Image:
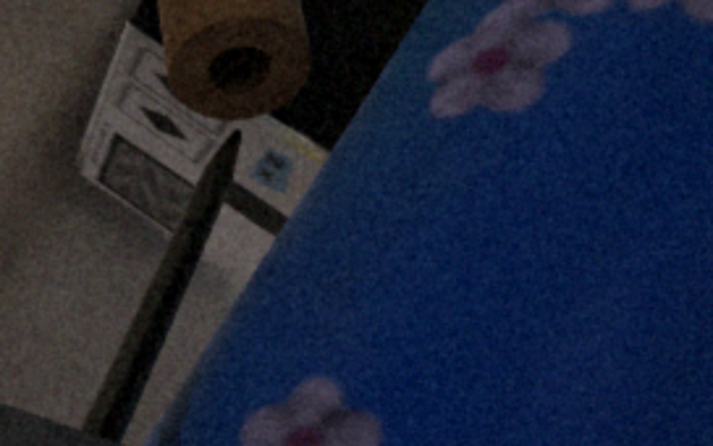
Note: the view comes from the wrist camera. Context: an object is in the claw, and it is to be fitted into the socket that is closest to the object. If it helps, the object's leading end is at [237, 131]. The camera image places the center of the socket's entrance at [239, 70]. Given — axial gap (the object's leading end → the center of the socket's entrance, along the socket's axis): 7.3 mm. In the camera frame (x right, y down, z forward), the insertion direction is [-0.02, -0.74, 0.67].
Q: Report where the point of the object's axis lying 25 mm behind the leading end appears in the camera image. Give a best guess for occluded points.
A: [203, 206]
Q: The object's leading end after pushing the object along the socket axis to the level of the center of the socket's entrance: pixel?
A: [231, 97]
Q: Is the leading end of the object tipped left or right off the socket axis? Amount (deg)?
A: 14° right
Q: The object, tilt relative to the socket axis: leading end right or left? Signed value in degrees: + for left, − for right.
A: -14
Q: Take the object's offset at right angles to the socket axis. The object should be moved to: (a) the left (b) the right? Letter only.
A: b
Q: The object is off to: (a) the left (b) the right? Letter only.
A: a
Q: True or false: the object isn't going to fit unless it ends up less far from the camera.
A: True
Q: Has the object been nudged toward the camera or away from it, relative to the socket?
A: Away from it
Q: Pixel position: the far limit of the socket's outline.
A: [243, 93]
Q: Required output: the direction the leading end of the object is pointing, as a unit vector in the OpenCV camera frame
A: [0.32, -0.45, 0.84]
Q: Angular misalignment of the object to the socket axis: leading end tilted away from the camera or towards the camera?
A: away
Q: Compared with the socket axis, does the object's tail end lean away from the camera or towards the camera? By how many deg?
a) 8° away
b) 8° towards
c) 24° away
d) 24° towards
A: d
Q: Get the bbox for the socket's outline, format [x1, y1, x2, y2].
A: [207, 46, 272, 93]
